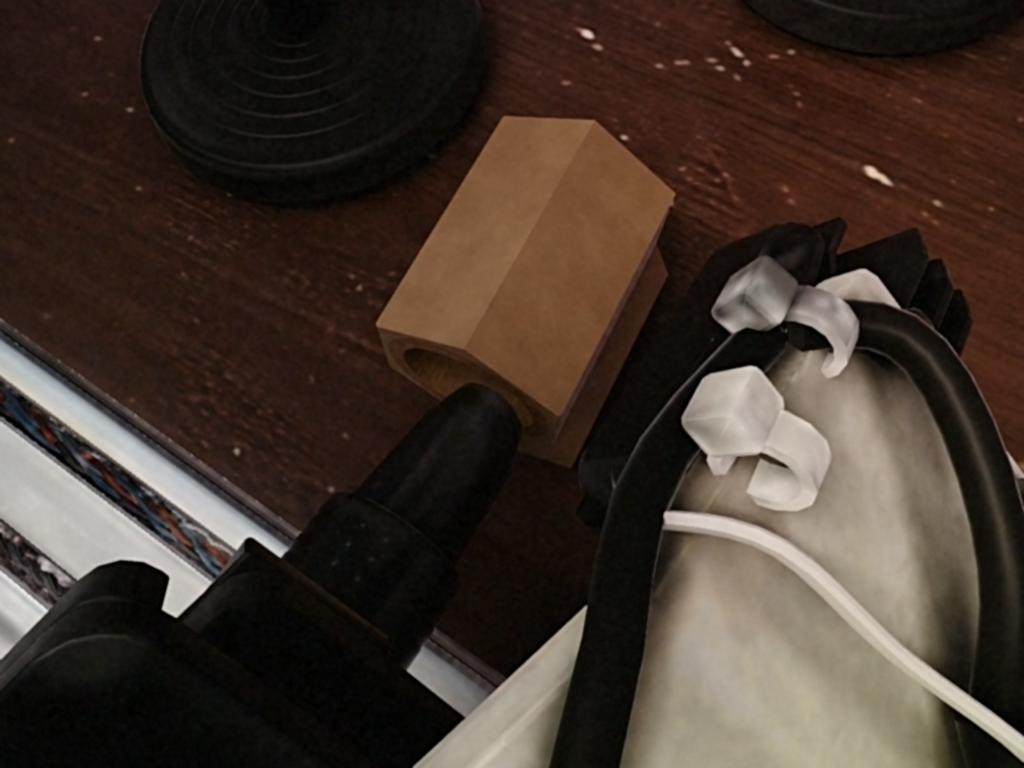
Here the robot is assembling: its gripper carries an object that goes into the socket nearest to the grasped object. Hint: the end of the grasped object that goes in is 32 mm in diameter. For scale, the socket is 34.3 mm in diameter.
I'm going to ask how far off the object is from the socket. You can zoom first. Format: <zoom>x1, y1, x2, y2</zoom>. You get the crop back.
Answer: <zoom>250, 298, 720, 768</zoom>
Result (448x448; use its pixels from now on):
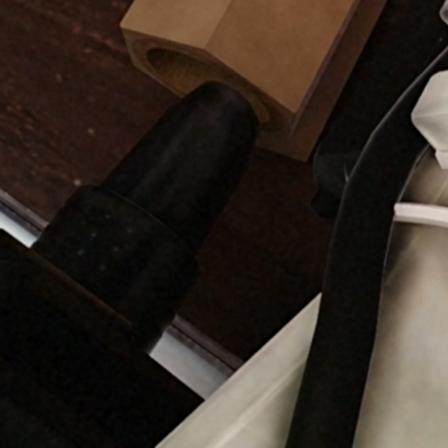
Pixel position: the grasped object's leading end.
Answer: (233, 103)
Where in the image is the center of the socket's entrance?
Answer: (207, 87)
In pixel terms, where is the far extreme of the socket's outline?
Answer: (200, 102)
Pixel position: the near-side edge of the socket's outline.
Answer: (215, 68)
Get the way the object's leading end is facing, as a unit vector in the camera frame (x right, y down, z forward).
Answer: [0.53, -0.74, 0.42]
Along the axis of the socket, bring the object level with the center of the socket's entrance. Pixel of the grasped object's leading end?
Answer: (242, 87)
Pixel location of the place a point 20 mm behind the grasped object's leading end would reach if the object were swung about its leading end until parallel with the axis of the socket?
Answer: (191, 180)
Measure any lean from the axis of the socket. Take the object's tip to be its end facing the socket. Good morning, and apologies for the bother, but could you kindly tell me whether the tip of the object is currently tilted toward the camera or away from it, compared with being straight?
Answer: Away
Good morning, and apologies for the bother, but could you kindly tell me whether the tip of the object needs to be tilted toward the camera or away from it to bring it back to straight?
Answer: Toward
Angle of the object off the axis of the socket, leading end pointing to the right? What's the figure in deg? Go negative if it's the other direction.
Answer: 7
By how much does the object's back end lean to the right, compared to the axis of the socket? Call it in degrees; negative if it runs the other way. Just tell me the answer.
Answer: -7
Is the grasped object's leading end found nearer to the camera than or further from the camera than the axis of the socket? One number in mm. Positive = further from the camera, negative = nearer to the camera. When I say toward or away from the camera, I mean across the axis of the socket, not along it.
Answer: -14.8
